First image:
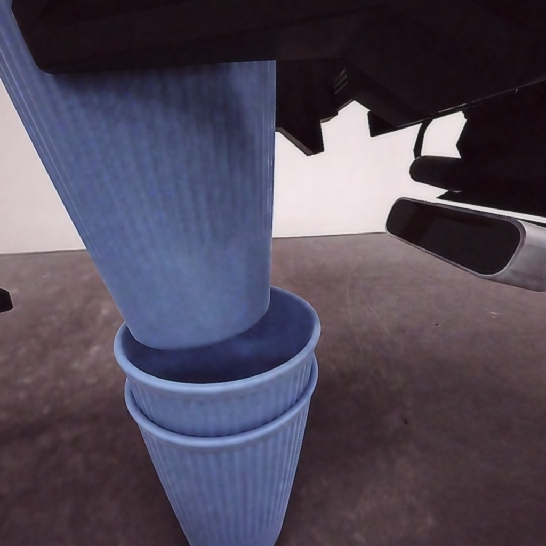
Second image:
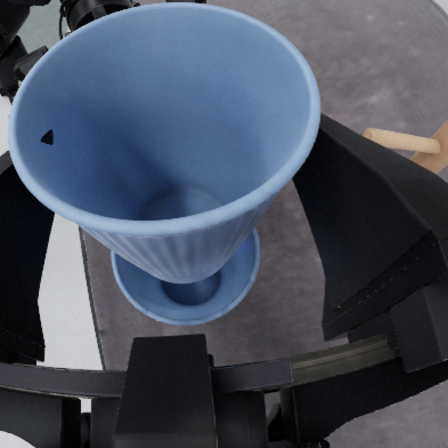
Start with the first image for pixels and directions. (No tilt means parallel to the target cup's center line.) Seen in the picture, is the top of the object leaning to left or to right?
left
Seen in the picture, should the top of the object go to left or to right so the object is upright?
right
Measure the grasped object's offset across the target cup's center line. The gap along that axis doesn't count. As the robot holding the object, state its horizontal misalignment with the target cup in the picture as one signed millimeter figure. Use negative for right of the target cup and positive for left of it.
+7.6 mm
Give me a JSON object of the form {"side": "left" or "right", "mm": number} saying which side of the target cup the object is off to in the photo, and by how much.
{"side": "left", "mm": 7.6}
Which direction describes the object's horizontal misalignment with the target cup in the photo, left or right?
Left
